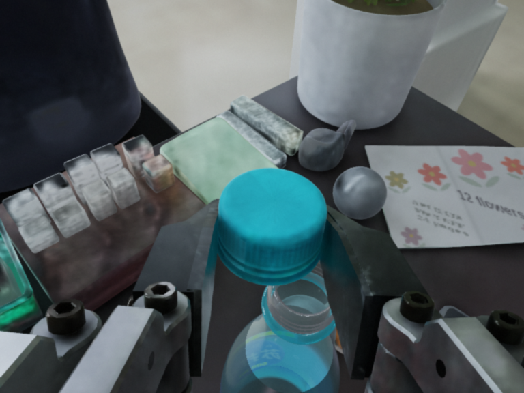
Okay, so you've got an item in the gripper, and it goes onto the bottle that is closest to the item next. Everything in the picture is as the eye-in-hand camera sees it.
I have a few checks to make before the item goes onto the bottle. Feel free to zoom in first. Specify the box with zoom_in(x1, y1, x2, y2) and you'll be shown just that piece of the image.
zoom_in(140, 130, 380, 370)
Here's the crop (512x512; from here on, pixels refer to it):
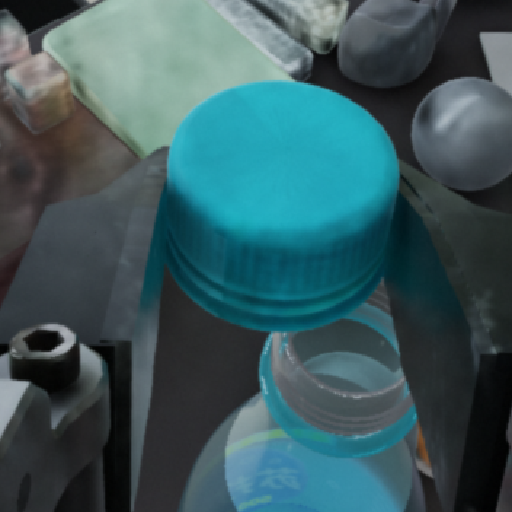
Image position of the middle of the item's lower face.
(275, 236)
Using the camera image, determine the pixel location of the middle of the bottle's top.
(354, 332)
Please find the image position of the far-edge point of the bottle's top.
(363, 269)
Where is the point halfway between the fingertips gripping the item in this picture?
(273, 170)
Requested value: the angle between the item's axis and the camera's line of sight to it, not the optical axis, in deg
39°
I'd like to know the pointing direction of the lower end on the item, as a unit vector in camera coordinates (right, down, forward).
[-0.06, 0.71, 0.70]
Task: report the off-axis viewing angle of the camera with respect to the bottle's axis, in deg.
29°
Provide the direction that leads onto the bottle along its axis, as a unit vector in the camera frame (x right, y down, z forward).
[-0.05, 0.64, 0.77]
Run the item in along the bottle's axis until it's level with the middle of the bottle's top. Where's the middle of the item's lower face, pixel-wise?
(265, 322)
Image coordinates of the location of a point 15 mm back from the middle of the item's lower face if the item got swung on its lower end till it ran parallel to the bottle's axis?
(282, 171)
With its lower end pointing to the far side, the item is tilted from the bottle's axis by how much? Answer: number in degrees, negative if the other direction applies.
-6
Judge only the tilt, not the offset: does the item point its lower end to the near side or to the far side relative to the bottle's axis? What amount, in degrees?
Near side, 6°
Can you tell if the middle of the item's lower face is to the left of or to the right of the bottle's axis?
Left
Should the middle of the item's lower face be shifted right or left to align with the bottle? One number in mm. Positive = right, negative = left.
14.4
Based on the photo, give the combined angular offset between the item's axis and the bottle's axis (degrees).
6°
